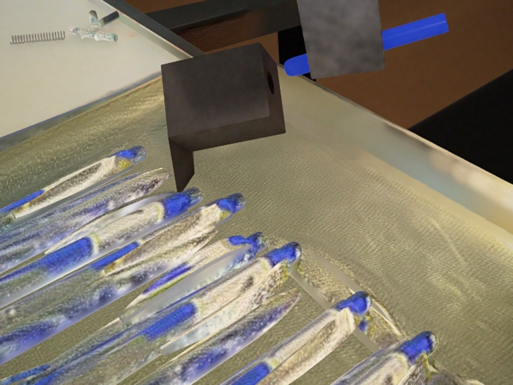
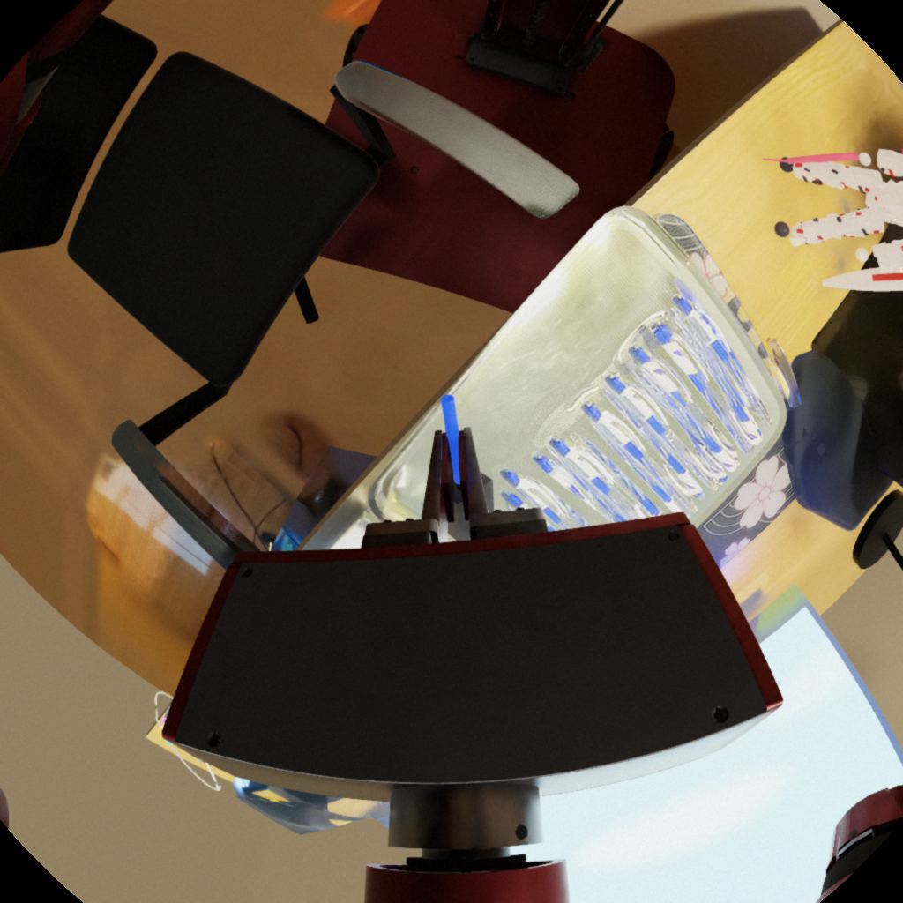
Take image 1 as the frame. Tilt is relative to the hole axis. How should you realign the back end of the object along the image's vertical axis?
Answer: Tilt it down

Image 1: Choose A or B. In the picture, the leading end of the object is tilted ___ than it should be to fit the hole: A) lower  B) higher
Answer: A

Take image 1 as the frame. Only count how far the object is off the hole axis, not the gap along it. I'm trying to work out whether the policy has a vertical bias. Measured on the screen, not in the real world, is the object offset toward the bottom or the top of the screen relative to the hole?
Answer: Top

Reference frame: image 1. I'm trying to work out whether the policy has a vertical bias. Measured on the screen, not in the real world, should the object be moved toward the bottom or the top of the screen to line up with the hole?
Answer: Bottom

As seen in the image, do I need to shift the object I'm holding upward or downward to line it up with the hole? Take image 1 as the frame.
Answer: downward
